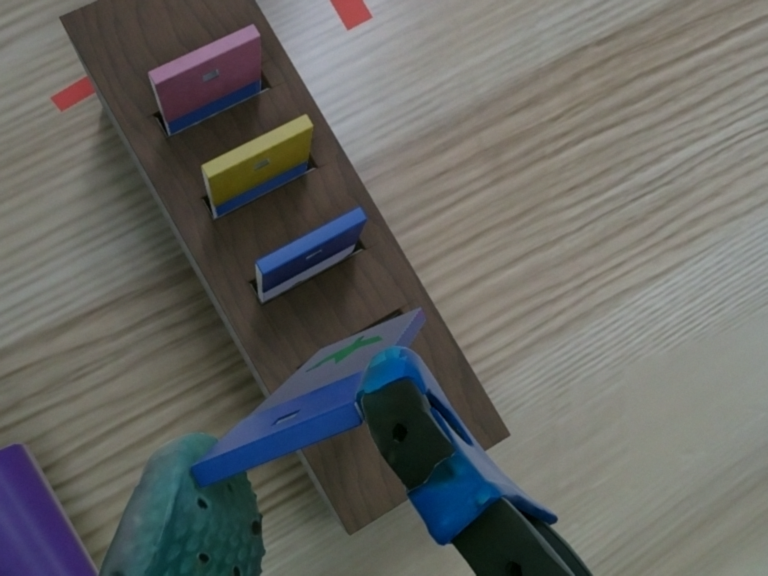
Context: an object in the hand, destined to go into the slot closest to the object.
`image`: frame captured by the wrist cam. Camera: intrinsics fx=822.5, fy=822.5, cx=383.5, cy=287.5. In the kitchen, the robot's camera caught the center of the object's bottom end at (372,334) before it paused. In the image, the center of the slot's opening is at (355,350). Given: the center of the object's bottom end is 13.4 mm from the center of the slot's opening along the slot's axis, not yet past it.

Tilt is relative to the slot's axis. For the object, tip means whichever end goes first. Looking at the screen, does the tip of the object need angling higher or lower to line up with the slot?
Lower
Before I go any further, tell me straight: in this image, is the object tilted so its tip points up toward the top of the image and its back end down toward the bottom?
Yes
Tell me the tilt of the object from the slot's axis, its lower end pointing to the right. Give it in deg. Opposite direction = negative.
17.0
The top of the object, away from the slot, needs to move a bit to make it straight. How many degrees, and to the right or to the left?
17.0° to the right
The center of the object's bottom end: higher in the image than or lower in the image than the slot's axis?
higher
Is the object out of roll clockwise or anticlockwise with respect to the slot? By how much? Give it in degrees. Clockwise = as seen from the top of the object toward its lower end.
6.2° clockwise
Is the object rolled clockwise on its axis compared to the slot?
yes
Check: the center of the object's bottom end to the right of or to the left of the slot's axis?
right
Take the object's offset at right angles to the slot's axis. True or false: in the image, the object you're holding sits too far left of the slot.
False
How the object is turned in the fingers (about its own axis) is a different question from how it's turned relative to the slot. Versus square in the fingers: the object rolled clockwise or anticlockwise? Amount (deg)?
0.1° clockwise
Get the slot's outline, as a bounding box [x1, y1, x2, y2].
[296, 310, 412, 391]
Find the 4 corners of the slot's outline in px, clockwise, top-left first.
(296,368), (399,310), (412,332), (310,391)
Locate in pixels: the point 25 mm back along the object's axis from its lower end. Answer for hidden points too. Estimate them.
(350,360)
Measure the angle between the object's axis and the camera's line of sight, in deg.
15.8
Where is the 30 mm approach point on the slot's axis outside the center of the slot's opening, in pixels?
(370,334)
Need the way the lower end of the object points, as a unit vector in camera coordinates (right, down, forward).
[0.17, -0.15, 0.97]
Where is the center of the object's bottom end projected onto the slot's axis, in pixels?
(361,343)
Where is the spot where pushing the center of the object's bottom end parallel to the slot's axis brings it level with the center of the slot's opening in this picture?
(366,341)
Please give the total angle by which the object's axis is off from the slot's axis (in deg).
26.1
